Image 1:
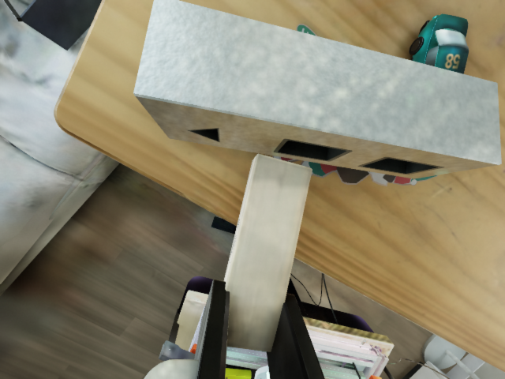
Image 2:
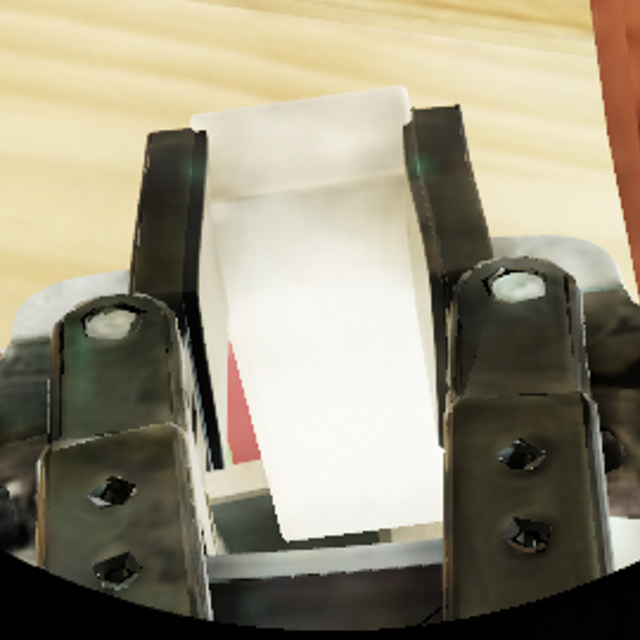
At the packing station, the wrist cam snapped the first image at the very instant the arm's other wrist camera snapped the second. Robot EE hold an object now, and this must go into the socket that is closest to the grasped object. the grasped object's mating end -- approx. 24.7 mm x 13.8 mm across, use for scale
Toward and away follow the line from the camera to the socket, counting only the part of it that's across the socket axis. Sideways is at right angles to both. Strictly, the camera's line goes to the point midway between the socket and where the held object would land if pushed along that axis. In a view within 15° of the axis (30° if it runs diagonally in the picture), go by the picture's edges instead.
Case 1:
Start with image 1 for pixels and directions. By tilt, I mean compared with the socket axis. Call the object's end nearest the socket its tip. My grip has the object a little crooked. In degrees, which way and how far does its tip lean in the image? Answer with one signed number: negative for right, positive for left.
-7°

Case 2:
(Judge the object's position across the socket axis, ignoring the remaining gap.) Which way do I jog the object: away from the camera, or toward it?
away

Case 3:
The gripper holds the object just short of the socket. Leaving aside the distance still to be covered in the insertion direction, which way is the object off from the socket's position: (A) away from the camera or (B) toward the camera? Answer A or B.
B

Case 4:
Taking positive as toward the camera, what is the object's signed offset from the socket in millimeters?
+3.7 mm

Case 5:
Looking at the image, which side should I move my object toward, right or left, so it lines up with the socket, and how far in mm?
Right, 12.3 mm

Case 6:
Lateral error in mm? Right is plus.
-12.3 mm
